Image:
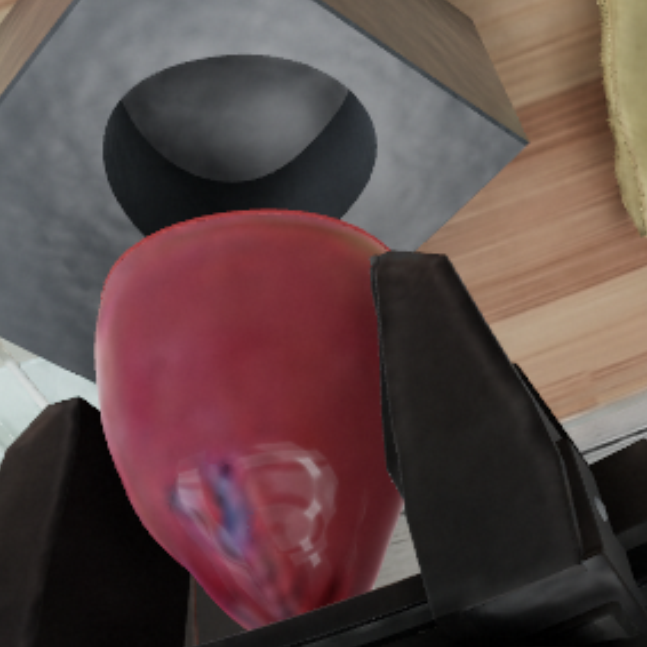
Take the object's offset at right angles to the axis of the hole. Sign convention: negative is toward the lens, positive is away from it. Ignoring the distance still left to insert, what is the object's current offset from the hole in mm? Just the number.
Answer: 2.3
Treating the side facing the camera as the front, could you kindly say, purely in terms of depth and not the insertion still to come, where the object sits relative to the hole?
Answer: Behind it
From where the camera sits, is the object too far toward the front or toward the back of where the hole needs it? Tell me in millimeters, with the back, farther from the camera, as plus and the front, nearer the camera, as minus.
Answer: +2.3 mm
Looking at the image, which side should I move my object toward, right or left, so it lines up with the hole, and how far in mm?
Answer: Left, 0.8 mm
